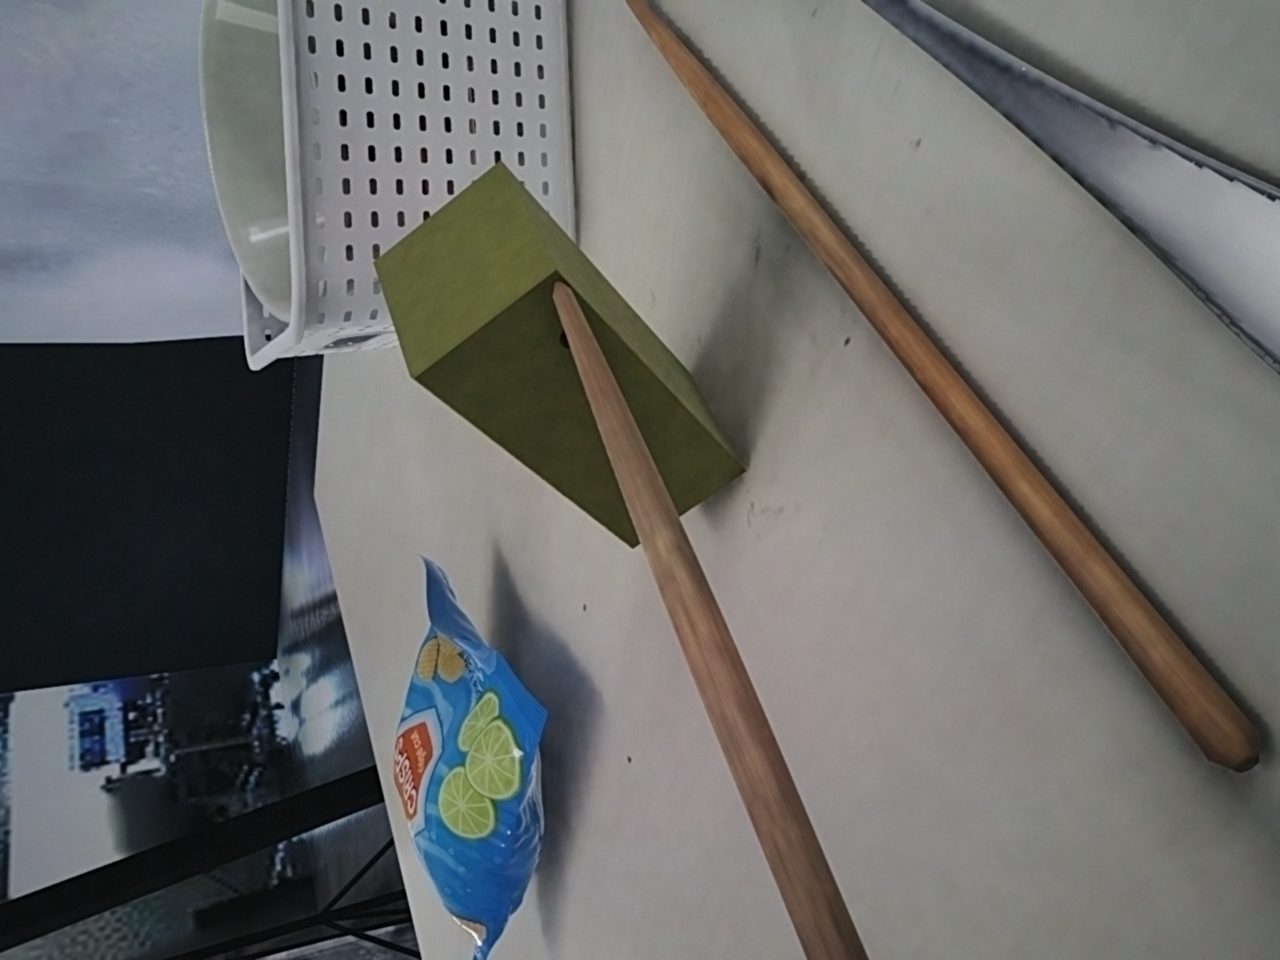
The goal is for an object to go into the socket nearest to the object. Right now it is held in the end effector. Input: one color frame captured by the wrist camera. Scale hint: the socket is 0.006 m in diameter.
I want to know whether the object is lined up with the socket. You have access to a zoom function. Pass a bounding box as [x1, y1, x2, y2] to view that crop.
[440, 150, 680, 390]
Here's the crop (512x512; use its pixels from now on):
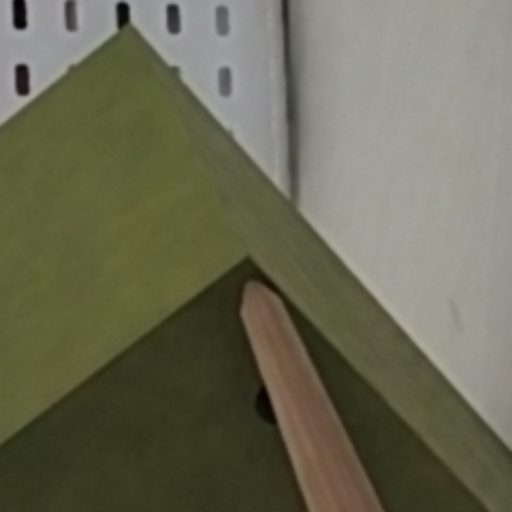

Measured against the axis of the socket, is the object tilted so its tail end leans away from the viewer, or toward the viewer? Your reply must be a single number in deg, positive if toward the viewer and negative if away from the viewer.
-0.6

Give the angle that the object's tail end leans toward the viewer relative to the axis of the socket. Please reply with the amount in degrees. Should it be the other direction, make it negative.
-0.6

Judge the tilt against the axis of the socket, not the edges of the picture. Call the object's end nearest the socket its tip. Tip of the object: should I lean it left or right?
Left.

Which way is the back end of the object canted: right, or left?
It's canted left.

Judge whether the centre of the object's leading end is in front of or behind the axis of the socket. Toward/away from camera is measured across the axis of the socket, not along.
in front

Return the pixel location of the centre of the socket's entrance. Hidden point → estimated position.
(286, 398)

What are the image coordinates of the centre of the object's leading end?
(252, 286)

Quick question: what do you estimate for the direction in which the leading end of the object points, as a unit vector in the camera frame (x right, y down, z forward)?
[-0.30, -0.73, 0.61]

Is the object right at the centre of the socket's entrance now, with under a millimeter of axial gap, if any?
yes

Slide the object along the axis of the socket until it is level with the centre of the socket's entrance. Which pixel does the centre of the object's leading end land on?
(251, 285)

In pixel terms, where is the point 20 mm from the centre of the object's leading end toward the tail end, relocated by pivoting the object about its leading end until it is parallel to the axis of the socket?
(324, 431)

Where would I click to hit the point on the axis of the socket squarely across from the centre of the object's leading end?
(287, 399)
